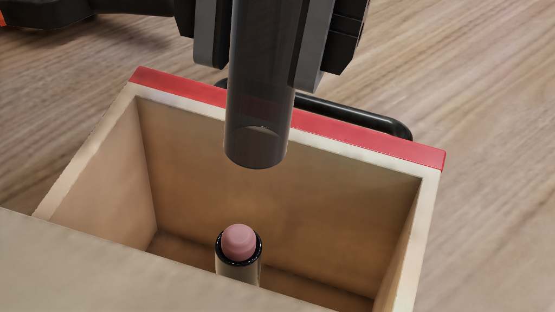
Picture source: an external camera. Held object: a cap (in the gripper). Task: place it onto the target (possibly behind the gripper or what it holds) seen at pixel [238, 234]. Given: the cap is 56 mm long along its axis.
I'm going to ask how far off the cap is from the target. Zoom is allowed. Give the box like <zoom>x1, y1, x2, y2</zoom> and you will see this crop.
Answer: <zoom>80, 0, 390, 310</zoom>
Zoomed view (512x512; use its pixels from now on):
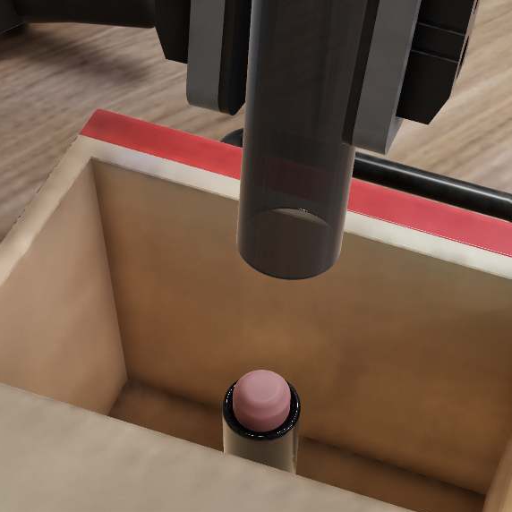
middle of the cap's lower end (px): [288, 242]
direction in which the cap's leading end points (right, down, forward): [-0.10, 0.71, 0.69]
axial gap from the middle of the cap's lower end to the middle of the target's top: 3.48 cm
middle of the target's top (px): [261, 387]

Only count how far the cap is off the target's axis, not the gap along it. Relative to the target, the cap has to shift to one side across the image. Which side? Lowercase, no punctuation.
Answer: left

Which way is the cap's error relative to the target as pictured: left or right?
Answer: Right

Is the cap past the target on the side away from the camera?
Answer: Yes

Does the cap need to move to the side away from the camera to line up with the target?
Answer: No
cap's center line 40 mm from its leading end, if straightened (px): [297, 69]

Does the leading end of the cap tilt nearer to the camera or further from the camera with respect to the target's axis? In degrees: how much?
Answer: nearer, 7°

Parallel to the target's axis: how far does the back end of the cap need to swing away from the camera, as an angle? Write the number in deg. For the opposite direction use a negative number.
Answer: -7
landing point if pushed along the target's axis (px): [283, 351]
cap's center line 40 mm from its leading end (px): [309, 50]
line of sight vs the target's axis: 32°

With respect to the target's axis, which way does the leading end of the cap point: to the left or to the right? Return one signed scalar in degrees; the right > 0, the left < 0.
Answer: -2

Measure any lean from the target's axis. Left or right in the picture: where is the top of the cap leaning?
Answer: Right
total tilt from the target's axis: 7°
